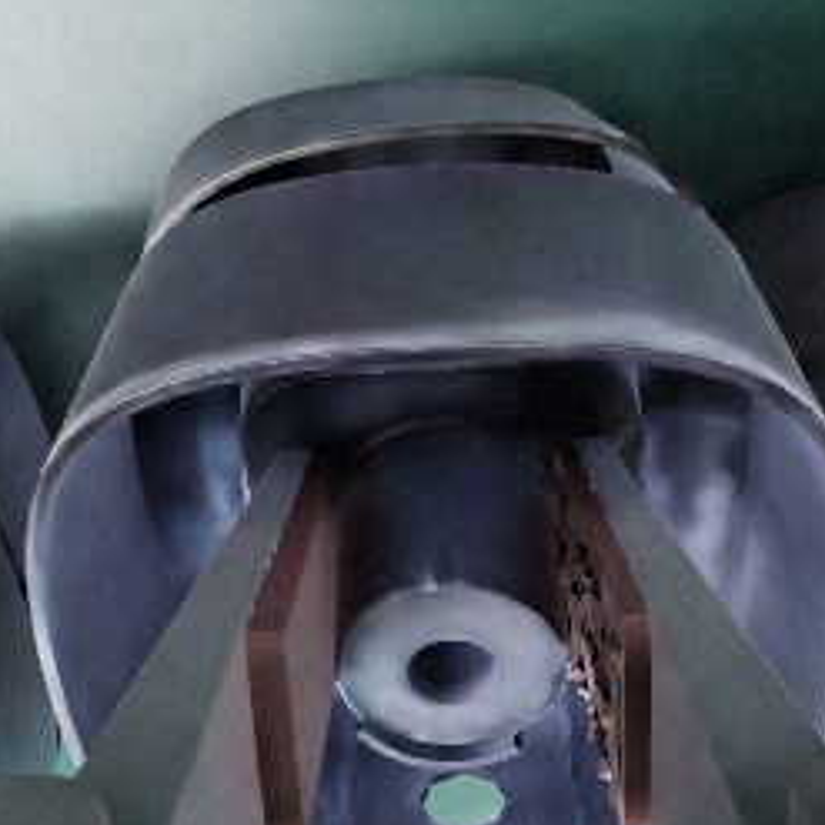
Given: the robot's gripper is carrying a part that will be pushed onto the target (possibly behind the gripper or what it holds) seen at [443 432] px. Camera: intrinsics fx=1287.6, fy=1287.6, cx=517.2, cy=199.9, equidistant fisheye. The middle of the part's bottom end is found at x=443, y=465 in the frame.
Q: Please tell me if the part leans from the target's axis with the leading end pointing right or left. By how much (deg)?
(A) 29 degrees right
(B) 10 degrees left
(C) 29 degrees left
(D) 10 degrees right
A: D
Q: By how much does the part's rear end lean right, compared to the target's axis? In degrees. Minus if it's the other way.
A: -10
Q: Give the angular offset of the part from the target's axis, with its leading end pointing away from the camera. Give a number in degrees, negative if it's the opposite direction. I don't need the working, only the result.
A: -6
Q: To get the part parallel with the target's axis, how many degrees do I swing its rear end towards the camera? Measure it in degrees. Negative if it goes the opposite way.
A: 6
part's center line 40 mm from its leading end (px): x=452, y=688
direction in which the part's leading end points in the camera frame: [-0.07, -0.39, 0.92]
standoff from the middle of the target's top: 10 mm
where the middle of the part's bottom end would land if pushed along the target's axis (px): x=432, y=432
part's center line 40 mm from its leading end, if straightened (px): x=506, y=638
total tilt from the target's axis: 12 degrees
